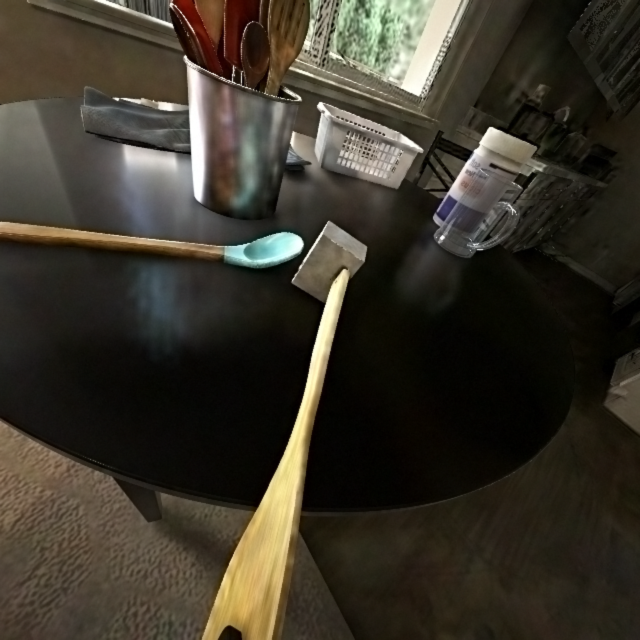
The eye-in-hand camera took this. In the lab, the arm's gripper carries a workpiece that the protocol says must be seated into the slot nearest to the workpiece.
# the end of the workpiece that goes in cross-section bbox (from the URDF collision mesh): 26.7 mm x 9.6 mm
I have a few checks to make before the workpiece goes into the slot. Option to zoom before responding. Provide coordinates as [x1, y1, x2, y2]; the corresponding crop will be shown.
[280, 220, 380, 320]
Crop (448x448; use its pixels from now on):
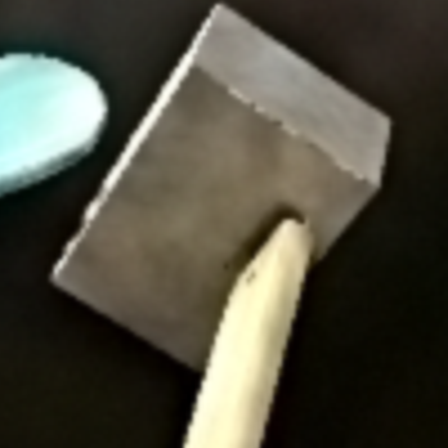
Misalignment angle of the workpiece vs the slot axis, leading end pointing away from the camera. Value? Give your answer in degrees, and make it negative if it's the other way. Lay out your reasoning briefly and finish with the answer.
Leading end at (274, 259)
50 mm back along its center line: (242, 382)
If it were straight, that would be at (239, 379)
The difference has a component of 1.3 px farther from the camera
At about 3.54 px/mm, that's 1.3 / 3.54 = 0.4 mm
Its tail end leans asin(0.4 / 50) = 0° that way
=> 0
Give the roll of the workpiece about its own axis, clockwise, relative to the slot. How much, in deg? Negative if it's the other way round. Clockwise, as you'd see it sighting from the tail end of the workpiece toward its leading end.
-1
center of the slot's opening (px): (265, 247)
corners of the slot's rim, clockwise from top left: (277, 197), (314, 220), (253, 295), (218, 273)
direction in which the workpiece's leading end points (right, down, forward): [0.20, -0.65, 0.73]
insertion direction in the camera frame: [0.21, -0.65, 0.73]
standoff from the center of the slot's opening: 1.6 mm
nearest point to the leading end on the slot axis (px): (264, 251)
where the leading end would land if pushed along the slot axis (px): (275, 256)
